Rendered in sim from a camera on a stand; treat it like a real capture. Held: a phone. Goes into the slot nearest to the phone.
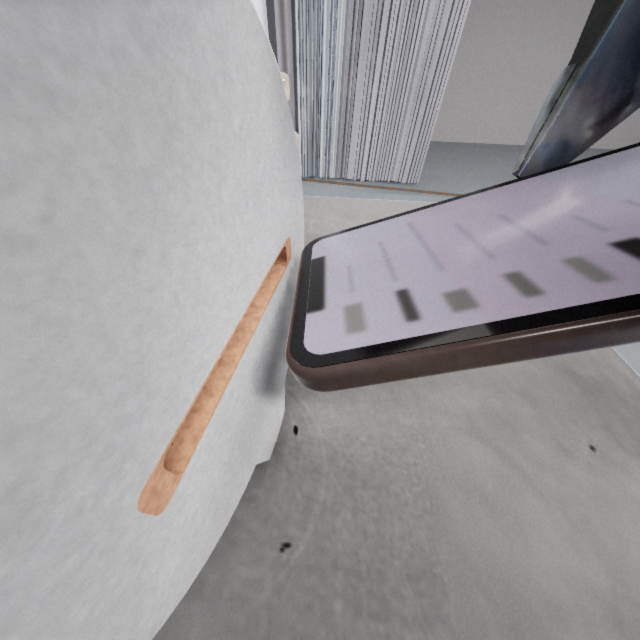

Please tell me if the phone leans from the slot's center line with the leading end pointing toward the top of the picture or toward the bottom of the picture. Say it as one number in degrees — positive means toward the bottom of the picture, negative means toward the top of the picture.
21
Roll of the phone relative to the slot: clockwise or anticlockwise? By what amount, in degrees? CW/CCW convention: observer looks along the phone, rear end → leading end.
4° clockwise
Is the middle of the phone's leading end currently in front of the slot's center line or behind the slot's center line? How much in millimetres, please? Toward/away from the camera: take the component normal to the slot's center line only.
17 mm behind
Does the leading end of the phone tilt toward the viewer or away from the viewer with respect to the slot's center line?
Away
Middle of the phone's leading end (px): (298, 297)
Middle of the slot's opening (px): (249, 324)
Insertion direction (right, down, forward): [-0.98, -0.16, 0.11]
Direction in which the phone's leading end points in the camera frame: [-0.95, 0.21, 0.21]
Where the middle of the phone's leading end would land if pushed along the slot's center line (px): (271, 293)
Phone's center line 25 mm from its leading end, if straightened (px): (365, 307)
